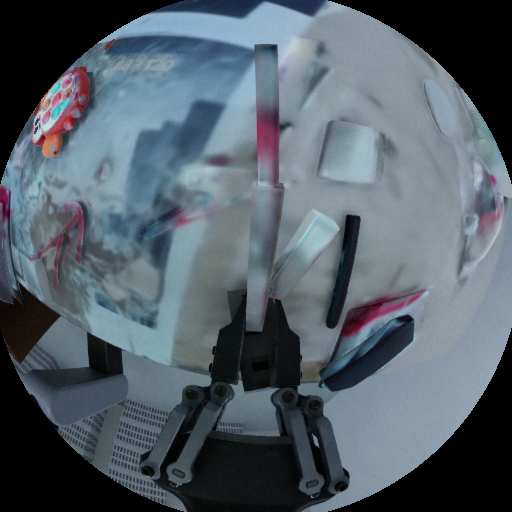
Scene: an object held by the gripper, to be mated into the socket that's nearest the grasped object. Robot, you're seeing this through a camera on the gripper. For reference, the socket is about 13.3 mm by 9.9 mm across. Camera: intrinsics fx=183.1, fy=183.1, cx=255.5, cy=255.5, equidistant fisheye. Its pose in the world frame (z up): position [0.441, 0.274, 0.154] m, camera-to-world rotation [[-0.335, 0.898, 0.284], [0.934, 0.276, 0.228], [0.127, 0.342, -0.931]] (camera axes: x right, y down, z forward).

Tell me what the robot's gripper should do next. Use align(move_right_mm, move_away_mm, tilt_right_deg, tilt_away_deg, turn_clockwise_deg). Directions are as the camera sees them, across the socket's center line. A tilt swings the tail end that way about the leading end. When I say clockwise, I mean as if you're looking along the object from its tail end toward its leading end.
align(-0.1, -0.5, 0, -7, -14)
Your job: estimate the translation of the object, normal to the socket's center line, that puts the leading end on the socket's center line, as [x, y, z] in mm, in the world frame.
[0.3, -0.1, 0.5]
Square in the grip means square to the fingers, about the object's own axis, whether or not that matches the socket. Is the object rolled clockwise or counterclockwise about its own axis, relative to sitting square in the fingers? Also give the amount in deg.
counterclockwise, 3°
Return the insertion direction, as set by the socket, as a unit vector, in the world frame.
[0.85, 0.32, -0.42]
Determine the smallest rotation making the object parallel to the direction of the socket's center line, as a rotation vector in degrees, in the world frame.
[-2, 6, 1]
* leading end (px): (254, 326)
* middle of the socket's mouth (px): (253, 327)
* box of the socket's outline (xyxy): [243, 320, 265, 336]
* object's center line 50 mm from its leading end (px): (257, 273)
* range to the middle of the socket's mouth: 12.8 cm
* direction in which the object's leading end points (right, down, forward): [-0.04, 0.79, 0.62]
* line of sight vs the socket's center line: 23°
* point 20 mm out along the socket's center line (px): (254, 315)
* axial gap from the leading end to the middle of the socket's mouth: 1.6 mm
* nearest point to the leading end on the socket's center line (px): (254, 327)
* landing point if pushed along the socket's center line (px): (254, 327)
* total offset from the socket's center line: 0.5 mm
